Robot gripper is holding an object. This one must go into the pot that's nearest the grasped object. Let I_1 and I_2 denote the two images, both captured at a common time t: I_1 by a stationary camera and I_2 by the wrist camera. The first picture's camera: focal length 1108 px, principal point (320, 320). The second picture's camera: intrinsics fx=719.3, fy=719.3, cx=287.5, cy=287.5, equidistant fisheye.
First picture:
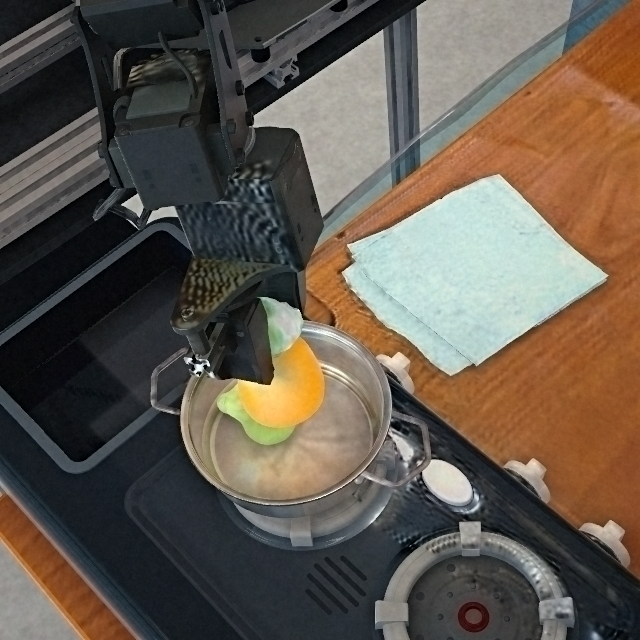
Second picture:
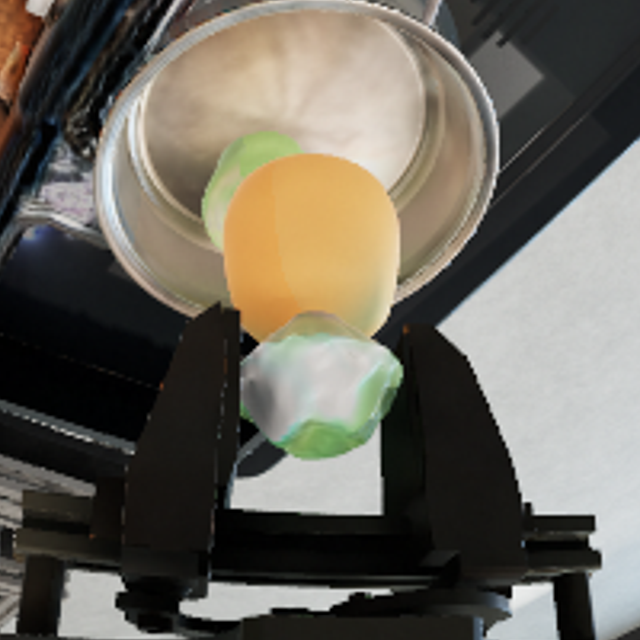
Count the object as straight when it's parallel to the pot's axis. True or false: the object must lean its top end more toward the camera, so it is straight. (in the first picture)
True
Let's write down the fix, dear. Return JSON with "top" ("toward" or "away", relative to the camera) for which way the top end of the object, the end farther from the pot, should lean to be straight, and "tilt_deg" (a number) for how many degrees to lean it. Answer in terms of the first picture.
{"top": "toward", "tilt_deg": 9}
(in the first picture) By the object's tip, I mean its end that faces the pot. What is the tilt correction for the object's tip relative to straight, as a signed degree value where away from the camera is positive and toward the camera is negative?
+9°
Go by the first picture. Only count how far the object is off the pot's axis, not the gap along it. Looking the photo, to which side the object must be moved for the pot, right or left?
Left
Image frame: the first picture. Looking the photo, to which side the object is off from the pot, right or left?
Right
